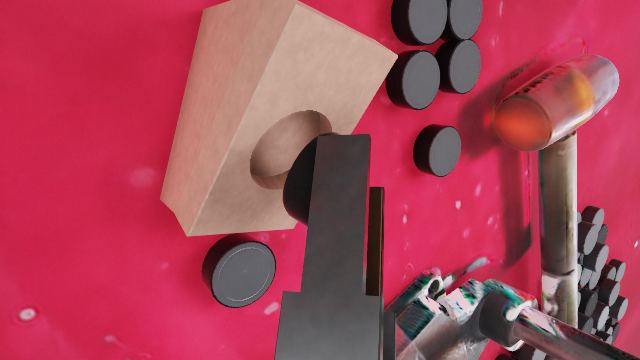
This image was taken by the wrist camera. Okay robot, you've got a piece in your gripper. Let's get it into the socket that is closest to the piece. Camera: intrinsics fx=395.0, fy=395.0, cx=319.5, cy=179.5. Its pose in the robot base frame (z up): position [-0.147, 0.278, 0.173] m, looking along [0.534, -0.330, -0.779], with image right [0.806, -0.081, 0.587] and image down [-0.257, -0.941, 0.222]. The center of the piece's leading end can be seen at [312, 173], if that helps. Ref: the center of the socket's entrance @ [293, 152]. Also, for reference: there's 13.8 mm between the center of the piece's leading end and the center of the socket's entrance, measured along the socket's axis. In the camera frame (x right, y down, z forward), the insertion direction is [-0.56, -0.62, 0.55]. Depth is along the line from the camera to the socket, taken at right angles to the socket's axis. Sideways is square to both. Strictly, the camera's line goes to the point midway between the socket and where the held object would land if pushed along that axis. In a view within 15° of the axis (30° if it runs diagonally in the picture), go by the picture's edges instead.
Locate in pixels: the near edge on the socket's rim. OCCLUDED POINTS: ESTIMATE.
[270, 127]

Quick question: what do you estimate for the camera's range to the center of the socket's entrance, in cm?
15.3 cm

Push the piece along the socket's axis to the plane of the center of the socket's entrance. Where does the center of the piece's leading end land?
[292, 151]

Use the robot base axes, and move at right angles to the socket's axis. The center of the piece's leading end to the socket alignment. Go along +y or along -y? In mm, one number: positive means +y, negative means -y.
0

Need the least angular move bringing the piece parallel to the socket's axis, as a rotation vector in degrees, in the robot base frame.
[5, -15, -8]

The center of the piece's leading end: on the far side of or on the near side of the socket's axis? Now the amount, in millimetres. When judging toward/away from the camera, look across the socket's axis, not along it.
0 mm

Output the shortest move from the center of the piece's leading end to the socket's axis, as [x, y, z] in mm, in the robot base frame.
[0.1, -0.2, -0.1]

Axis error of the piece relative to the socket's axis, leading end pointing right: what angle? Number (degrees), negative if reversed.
-16

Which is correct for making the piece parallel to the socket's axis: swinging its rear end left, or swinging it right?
Left
